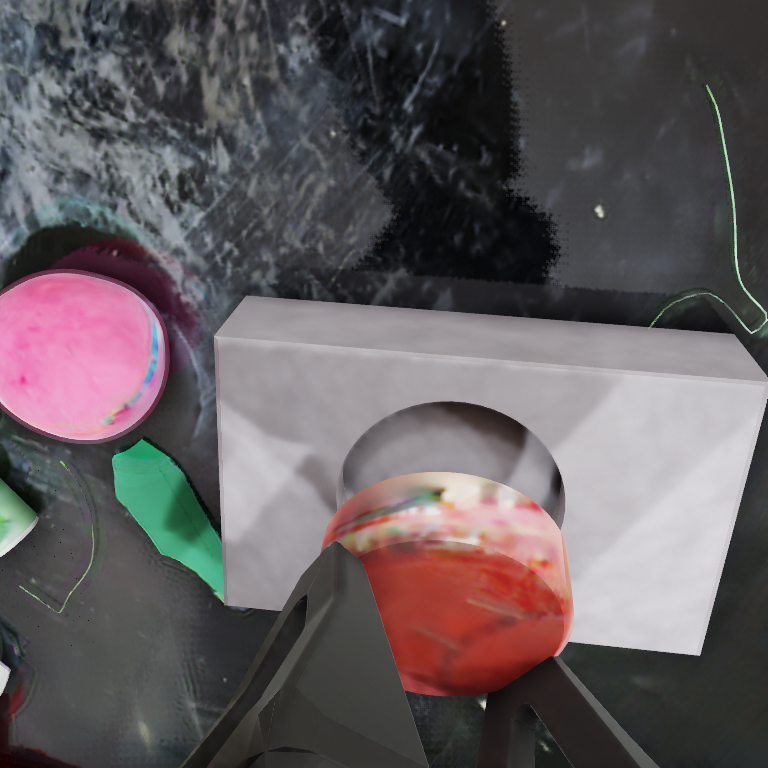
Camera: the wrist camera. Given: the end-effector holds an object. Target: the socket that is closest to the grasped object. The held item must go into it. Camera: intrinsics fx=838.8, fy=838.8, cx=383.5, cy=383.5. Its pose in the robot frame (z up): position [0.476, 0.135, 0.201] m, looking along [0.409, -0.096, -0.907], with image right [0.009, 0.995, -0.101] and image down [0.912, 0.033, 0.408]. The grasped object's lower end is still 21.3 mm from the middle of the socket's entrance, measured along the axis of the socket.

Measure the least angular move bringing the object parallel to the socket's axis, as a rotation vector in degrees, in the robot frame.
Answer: [0, -12, 0]
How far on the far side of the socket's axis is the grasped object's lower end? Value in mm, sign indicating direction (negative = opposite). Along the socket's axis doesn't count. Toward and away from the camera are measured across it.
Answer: 0
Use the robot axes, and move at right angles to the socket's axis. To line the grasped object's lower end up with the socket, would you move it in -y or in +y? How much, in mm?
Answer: 1 mm +y
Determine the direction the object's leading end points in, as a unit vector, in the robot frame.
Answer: [-0.21, 0.00, -0.98]
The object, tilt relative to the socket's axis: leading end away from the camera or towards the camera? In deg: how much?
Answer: 12 degrees towards
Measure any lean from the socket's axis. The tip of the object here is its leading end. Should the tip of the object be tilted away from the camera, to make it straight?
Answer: Yes
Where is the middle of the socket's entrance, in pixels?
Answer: (449, 504)
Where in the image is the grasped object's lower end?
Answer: (443, 556)
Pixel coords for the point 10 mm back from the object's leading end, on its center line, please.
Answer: (442, 592)
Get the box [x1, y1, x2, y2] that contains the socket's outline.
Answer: [336, 401, 565, 596]
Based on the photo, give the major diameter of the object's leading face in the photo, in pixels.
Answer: 239
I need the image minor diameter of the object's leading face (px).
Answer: 163
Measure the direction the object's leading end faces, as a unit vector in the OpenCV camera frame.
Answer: [0.10, -0.59, 0.80]
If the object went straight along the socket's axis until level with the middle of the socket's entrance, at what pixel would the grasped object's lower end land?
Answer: (447, 502)
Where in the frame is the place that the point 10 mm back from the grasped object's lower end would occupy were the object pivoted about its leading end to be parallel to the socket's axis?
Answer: (442, 585)
